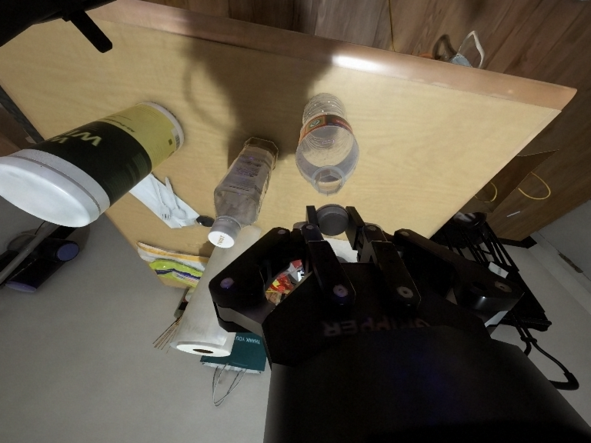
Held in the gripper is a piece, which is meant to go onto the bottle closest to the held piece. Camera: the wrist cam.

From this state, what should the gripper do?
Tilt the piece's rear end 6 deg to the left and 9 deg further from the camera, pivoting on its leading end. Shift the piece 16 mm nearer to the camera. Then guide it straight on.
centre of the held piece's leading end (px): (330, 217)
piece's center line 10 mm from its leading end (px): (332, 224)
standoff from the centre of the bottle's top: 24 mm
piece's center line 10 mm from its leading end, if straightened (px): (330, 225)
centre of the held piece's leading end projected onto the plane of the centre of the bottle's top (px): (329, 199)
